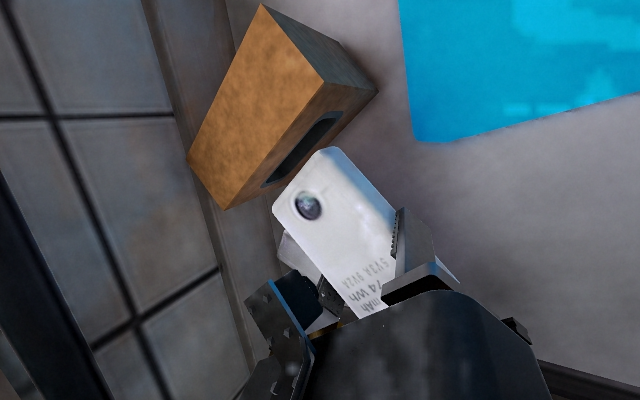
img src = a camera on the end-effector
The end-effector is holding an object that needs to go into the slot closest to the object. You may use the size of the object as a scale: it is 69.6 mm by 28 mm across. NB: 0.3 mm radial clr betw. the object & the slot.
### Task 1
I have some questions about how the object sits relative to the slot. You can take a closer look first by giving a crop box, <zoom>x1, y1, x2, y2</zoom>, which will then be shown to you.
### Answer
<zoom>180, 90, 410, 320</zoom>
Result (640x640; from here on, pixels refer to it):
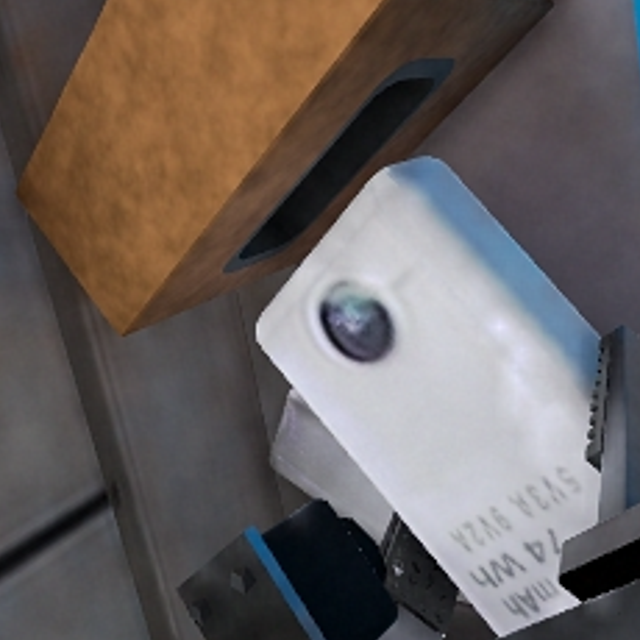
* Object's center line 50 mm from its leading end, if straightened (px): (449, 395)
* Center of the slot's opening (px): (331, 175)
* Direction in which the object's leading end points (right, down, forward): [-0.65, -0.76, 0.11]

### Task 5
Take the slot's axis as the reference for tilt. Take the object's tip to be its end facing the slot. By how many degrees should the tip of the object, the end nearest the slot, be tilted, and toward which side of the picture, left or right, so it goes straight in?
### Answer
3° to the right

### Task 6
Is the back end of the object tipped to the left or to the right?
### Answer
right
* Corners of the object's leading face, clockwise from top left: (377, 163), (423, 150), (297, 299), (249, 323)
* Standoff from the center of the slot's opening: 13.9 mm

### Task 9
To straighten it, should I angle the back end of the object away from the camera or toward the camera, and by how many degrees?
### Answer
Away from the camera, 2 degrees

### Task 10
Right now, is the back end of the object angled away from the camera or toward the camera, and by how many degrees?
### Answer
Toward the camera, 2 degrees
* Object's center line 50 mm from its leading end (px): (457, 389)
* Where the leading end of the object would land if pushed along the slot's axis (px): (299, 200)
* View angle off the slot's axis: 74°
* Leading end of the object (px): (331, 241)
